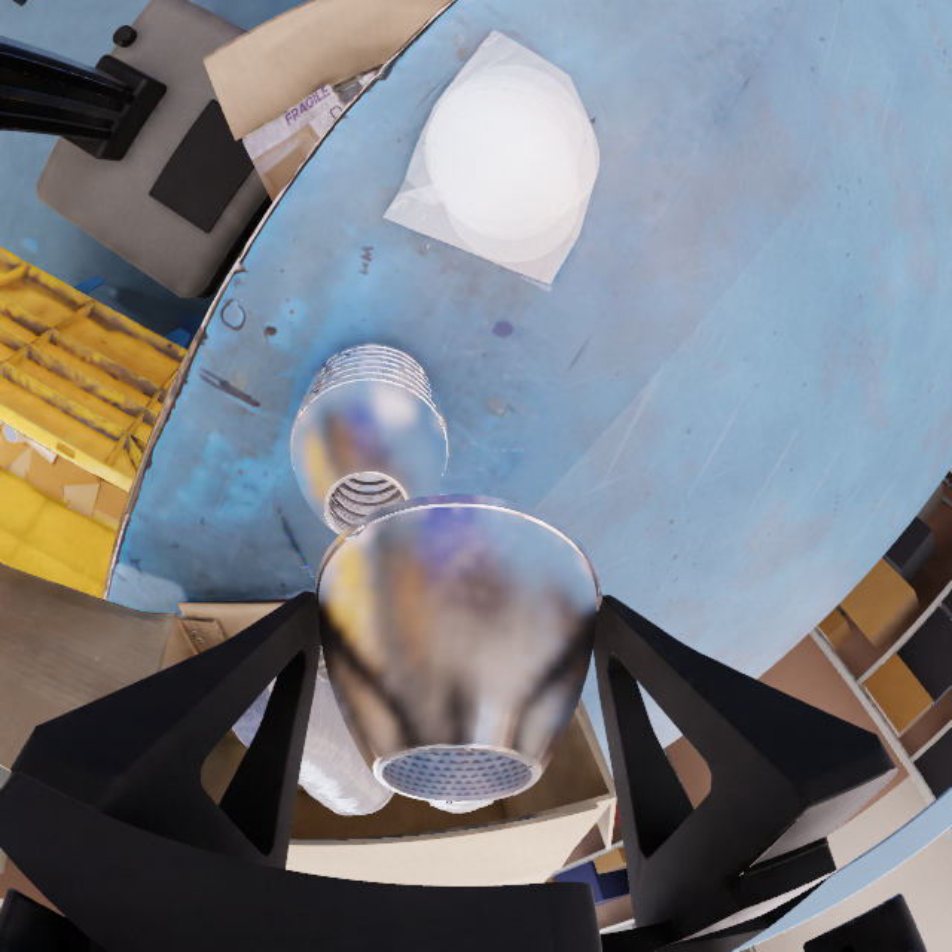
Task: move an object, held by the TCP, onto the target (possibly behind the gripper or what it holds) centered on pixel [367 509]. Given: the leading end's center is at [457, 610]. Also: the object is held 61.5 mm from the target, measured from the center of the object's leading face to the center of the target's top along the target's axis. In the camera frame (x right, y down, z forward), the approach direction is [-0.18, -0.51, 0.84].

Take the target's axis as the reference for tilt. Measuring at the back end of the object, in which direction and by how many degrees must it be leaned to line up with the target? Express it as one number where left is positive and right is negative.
-9°

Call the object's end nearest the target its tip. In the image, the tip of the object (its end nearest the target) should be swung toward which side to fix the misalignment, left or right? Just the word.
left
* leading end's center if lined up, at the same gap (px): [367, 643]
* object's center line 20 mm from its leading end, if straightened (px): [471, 674]
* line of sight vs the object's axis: 49 degrees
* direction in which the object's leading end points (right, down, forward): [-0.02, -0.54, 0.84]

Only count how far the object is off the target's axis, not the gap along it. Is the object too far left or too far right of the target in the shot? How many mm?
Right, 24.0 mm

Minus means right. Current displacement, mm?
-24.0 mm
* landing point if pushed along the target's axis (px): [432, 481]

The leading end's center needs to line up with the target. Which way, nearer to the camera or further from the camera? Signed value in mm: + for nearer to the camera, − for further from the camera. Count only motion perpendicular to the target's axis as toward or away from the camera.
-10.0

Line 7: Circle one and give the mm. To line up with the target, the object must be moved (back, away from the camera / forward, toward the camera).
Back, away from the camera, 10.0 mm

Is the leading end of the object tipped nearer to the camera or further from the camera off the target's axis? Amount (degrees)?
1 degree nearer
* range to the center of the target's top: 17.3 cm
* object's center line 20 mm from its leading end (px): [457, 676]
